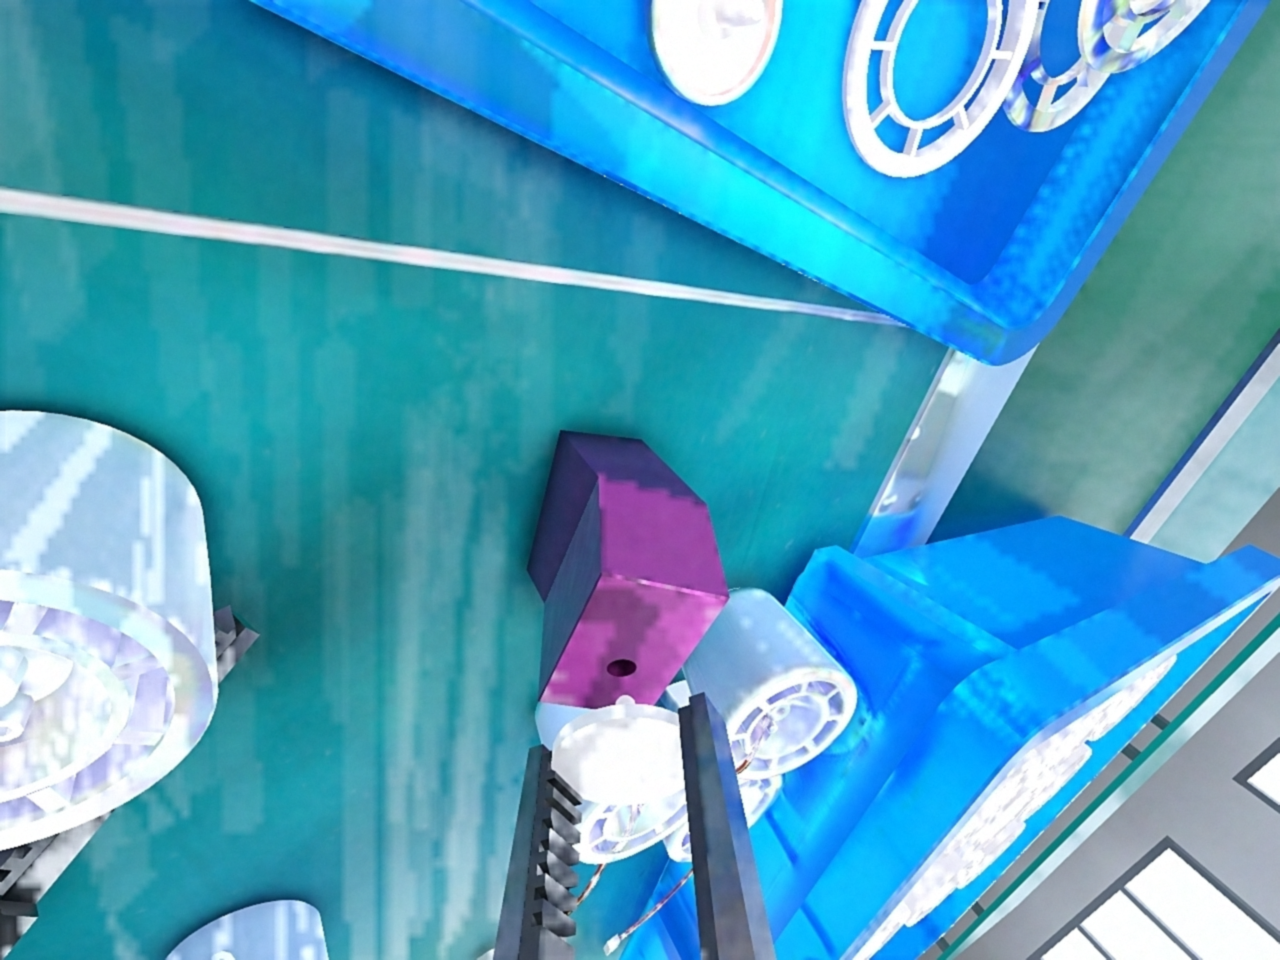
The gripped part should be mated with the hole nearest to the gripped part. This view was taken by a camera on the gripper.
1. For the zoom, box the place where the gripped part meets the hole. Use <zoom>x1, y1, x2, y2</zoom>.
<zoom>500, 640, 690, 830</zoom>
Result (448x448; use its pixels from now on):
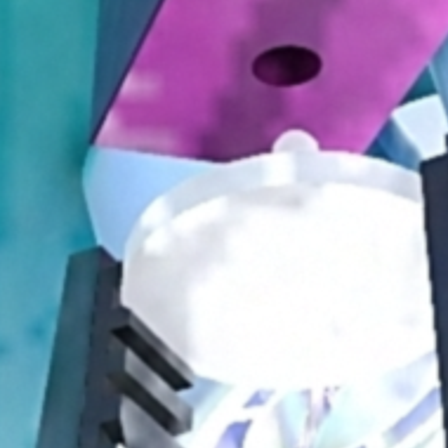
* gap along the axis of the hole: 0.010 m
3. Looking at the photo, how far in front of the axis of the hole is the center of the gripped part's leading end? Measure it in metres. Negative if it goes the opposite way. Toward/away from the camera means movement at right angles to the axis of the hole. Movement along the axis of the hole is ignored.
+0.002
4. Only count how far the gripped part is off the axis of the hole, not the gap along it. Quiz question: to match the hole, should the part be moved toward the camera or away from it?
Away from it
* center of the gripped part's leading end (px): [295, 140]
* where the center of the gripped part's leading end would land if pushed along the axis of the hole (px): [290, 55]
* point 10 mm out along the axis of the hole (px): [291, 153]
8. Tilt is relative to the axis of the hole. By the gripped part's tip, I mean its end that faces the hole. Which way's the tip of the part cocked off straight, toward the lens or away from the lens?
Away
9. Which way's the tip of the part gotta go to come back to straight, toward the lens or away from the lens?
Toward
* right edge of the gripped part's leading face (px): [318, 138]
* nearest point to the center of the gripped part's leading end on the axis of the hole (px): [291, 150]
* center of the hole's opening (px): [286, 66]
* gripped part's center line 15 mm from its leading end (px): [300, 281]
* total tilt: 6 degrees
